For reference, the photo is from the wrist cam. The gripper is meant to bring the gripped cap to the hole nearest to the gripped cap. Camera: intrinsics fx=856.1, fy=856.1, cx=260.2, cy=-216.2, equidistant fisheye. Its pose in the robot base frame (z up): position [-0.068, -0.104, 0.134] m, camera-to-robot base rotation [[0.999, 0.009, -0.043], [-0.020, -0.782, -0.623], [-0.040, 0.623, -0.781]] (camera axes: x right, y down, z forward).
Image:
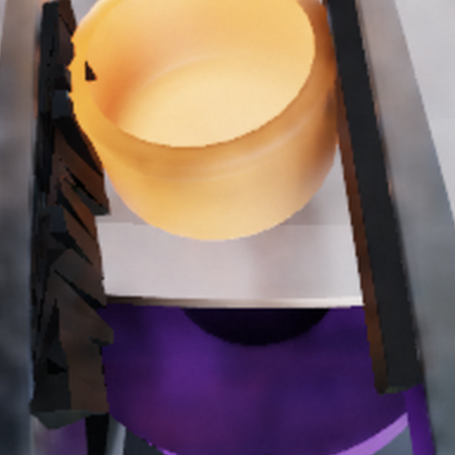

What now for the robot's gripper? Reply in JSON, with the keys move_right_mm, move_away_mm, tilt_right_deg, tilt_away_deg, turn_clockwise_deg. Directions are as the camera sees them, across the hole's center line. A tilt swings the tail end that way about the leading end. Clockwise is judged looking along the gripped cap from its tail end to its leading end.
{"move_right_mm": 0.5, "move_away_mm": 2.3, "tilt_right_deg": 0, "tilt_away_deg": -7, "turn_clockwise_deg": 0}
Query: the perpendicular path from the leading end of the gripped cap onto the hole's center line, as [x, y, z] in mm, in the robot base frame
[-0.2, 0.0, -2.3]
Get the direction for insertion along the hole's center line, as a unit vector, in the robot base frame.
[0.06, -1.00, 0.00]
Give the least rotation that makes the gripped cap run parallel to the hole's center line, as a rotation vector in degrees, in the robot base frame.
[6, 0, -2]
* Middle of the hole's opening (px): [256, 263]
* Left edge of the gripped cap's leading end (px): [108, 169]
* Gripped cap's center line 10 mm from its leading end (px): [210, 98]
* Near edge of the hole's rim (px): [278, 343]
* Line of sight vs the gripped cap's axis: 35.0°
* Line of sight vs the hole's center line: 20.1°
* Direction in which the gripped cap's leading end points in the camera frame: [0.11, 0.84, 0.53]
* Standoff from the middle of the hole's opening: 53 mm
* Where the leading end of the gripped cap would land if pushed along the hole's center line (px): [257, 275]
